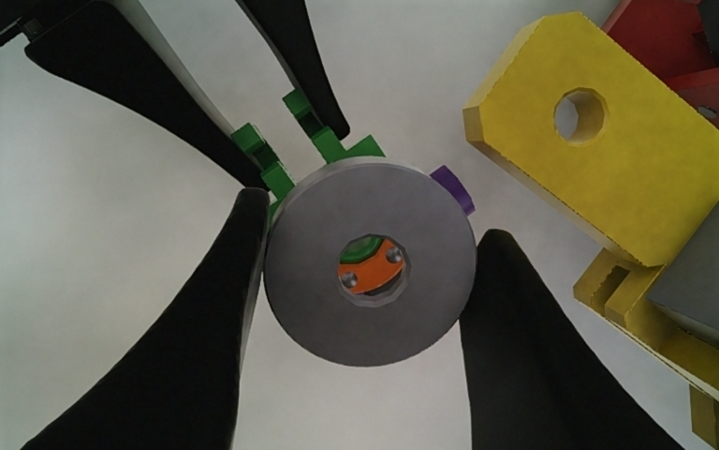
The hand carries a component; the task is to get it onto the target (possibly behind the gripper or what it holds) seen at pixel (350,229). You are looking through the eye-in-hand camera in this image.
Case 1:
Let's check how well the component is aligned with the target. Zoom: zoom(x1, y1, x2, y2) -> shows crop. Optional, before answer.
zoom(180, 100, 500, 420)
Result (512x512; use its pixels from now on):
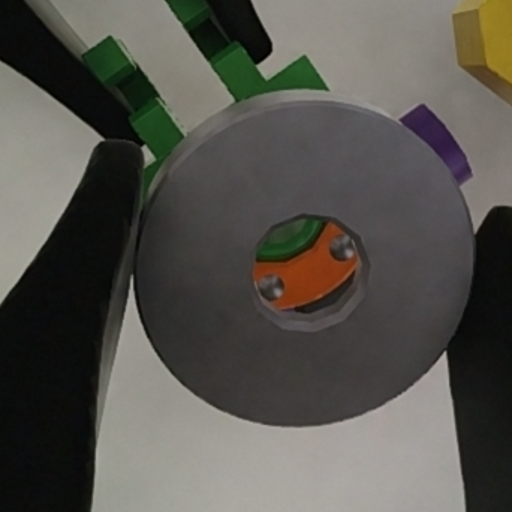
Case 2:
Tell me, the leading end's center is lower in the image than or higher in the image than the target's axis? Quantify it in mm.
Lower, 1.7 mm
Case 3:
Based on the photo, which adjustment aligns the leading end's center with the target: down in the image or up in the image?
Up
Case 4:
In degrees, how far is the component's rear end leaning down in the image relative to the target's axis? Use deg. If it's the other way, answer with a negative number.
8
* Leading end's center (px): (298,248)
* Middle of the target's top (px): (273,206)
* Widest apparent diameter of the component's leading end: 320 px
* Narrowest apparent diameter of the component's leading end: 300 px
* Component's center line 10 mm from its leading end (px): (308,272)
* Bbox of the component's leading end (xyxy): [136, 88, 454, 394]
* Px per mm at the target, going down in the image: 5.4
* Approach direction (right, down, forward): [-0.09, -0.12, 0.99]
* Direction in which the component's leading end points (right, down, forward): [-0.12, -0.27, 0.96]
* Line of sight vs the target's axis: 9°
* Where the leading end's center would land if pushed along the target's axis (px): (280,215)
